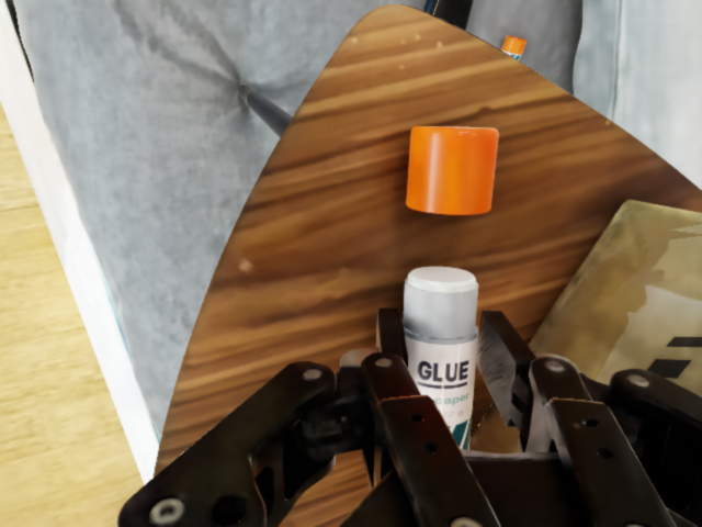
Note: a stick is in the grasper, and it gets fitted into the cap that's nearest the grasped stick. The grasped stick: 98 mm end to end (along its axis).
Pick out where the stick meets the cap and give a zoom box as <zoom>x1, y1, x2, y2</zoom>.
<zoom>310, 130, 640, 460</zoom>
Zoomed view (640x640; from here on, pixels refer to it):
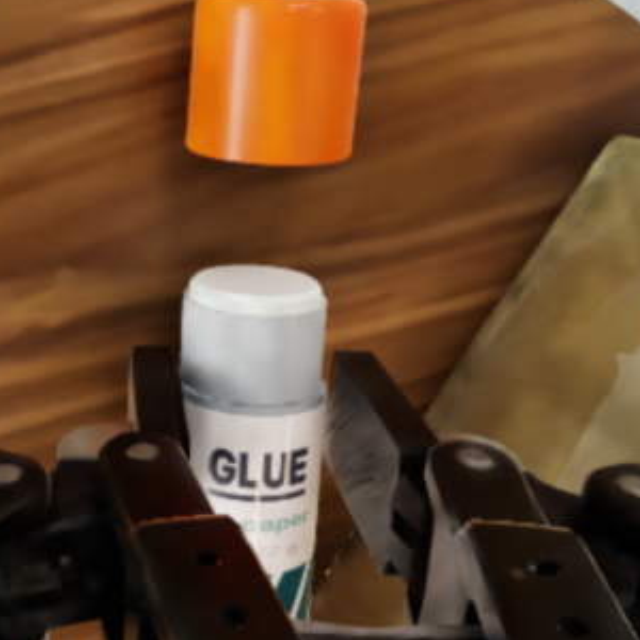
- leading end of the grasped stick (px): (255, 278)
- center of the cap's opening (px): (267, 149)
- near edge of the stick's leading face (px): (253, 296)
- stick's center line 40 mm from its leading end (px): (243, 490)
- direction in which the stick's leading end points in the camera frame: [0.01, -0.97, -0.24]
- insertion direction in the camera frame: [0.02, -0.96, -0.29]
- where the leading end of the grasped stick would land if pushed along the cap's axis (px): (265, 153)
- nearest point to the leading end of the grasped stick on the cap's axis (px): (257, 272)
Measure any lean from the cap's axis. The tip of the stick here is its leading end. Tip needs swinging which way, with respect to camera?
Toward the camera.
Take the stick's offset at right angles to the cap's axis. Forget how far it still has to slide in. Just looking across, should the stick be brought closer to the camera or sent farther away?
farther away
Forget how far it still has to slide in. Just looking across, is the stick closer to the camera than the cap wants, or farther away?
closer
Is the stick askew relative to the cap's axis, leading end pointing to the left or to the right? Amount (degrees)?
left, 1 deg
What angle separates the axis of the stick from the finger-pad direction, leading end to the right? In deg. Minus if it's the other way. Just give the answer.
-1
